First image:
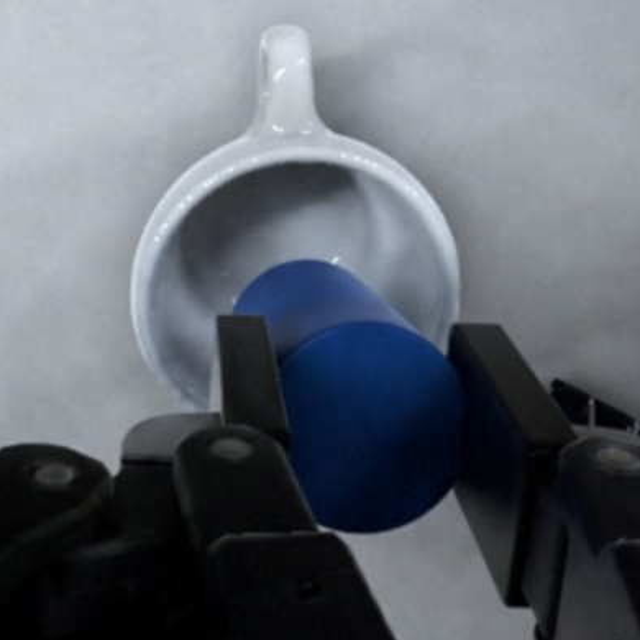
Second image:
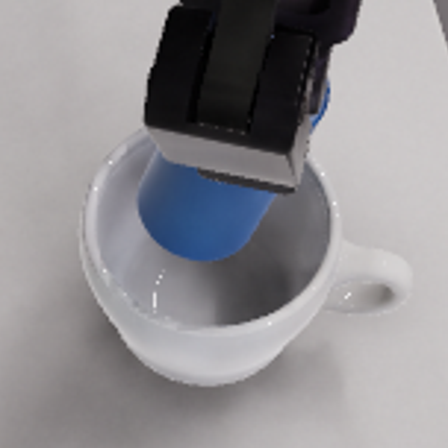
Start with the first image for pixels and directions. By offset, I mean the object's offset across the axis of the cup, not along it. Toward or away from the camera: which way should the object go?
Toward the camera
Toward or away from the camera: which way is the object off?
Away from the camera
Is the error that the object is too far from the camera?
Yes
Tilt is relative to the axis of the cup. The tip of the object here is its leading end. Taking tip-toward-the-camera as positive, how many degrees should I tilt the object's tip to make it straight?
12 degrees
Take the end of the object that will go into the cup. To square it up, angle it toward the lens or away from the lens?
Toward the lens
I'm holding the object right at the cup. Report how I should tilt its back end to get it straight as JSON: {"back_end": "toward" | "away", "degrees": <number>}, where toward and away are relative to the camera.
{"back_end": "away", "degrees": 12}
